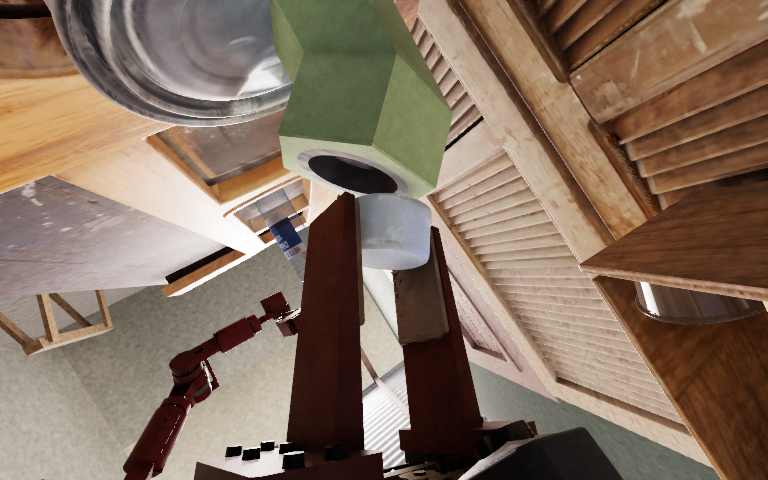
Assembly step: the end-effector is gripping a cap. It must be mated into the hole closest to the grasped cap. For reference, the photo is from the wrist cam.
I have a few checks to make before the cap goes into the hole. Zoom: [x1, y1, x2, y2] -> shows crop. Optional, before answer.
[250, 30, 550, 330]
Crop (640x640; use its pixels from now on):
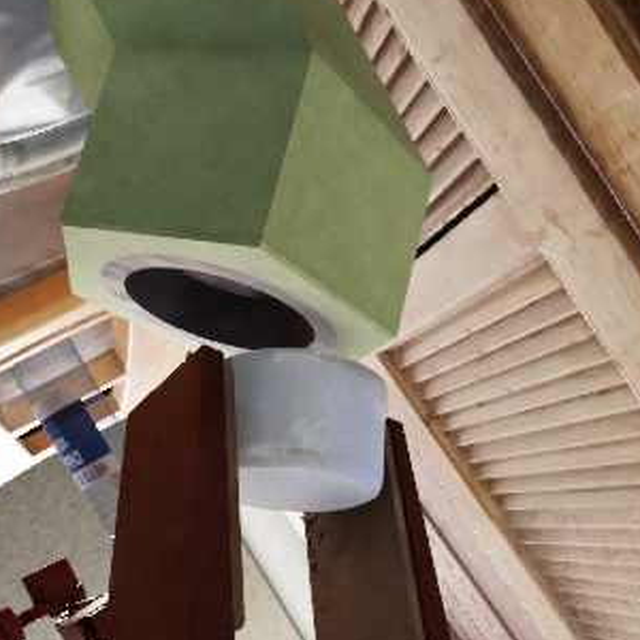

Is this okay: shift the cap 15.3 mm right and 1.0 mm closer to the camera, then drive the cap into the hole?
Not yet. That move goes the wrong way. Swing the cap's rear end 9.1 deg left and 11.2 deg farther from the camera, pivoting on its leading end. Shift the cap 15.3 mm left and 1.0 mm closer to the camera. Then slide it straight in.
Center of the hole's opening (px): (220, 314)
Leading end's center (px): (294, 391)
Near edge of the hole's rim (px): (222, 276)
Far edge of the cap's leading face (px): (282, 424)
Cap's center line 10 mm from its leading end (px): (291, 447)
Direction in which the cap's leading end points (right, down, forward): [0.06, -0.94, 0.33]
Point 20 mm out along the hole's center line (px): (188, 428)
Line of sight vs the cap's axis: 65.8 deg
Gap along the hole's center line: 9.2 mm
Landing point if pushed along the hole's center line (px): (307, 341)
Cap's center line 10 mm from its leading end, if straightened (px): (280, 448)
